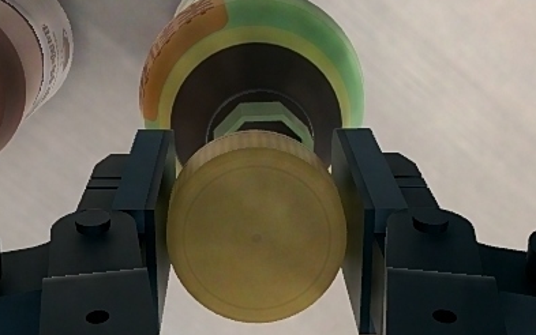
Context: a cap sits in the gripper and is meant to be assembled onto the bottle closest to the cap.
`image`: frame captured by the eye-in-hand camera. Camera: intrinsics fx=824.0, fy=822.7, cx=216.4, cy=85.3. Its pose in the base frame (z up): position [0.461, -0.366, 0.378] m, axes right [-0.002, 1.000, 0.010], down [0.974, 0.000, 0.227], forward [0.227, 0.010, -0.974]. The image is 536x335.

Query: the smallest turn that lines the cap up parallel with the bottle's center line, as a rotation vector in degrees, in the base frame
[-2, 7, 0]
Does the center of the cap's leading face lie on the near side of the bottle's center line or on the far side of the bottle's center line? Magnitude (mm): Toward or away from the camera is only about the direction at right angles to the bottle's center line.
8.0 mm to the near side
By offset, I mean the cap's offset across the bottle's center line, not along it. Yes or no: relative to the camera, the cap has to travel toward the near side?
No
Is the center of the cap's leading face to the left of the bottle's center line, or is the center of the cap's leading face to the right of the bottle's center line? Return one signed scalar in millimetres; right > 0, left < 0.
-3.9
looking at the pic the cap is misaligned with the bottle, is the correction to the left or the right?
to the right
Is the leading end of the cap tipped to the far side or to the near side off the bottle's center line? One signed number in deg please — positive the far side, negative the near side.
+8
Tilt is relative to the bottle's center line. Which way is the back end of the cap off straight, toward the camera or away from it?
Toward the camera, by 8°.
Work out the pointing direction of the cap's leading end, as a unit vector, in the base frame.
[0.13, 0.03, -0.99]
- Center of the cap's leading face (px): [254, 213]
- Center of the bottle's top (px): [264, 162]
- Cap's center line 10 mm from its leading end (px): [256, 227]
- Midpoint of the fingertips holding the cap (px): [254, 188]
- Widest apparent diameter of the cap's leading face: 171 px
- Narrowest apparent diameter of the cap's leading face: 166 px
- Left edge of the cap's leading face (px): [170, 227]
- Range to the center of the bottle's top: 20.6 cm
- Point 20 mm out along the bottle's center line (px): [269, 191]
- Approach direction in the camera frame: [-0.01, -0.23, 0.97]
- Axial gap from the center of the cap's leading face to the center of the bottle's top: 51.0 mm
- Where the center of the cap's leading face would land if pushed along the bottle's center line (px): [243, 135]
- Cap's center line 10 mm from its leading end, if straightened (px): [257, 234]
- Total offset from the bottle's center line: 8.9 mm
